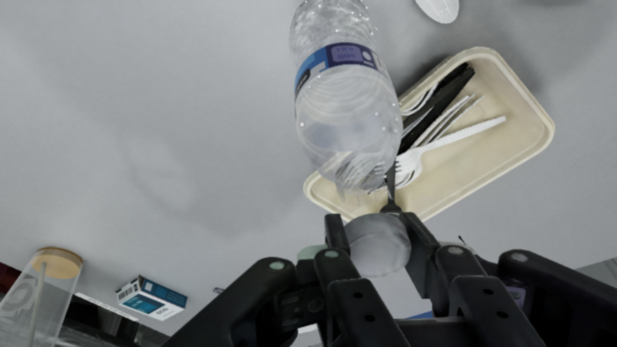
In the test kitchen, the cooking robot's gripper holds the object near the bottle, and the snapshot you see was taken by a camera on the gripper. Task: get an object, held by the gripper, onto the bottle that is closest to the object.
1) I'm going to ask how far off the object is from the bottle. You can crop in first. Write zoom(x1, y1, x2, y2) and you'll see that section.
zoom(310, 140, 450, 280)
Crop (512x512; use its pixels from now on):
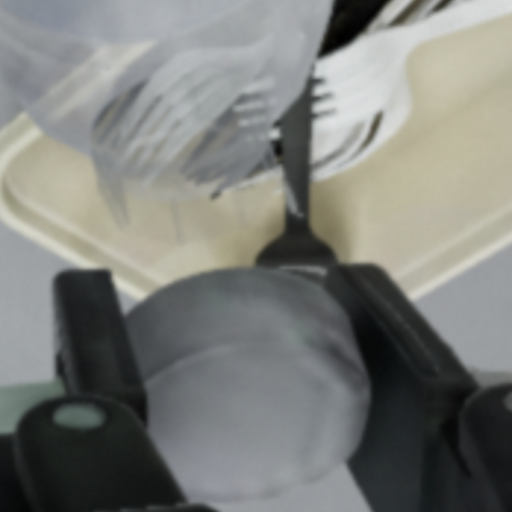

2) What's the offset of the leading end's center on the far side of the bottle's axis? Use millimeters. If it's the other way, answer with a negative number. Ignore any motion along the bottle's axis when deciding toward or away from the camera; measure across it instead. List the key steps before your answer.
Leading end at (226, 349), bottle at (189, 186)
Gap along the axis ≈ 24.4 mm
Pushed straight on, it lands at (196, 201)
Its miss has a component of 16.3 px away from the camera
Scale that way ≈ 5.06 px/mm
Offset = 16.3 / 5.06 = 3.2 mm
Final answer: 3.2

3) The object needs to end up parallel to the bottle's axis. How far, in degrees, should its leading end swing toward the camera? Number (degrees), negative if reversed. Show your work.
Leading end at (226, 349)
10 mm back along its center line: (241, 415)
If it were straight, that would be at (241, 420)
The difference has a component of 4.1 px toward the camera
At about 4.83 px/mm, that's 4.1 / 4.83 = 0.8 mm
Its rear end leans asin(0.8 / 10) = 5° that way, so its leading end points away from the camera
Final answer: 5

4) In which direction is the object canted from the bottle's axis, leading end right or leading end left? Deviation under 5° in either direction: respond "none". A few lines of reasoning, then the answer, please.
Leading end at (226, 349)
10 mm back along its center line: (241, 415)
If it were straight, that would be at (241, 420)
The difference has a component of 1.4 px right
At about 8.82 px/mm, that's 1.4 / 8.82 = 0.2 mm
Its rear end leans asin(0.2 / 10) = 1° that way, so its leading end points left
Final answer: none

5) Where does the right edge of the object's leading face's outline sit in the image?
(350, 326)

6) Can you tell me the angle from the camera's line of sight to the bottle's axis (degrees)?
48

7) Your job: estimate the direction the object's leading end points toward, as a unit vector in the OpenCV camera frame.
[-0.04, -0.63, 0.78]
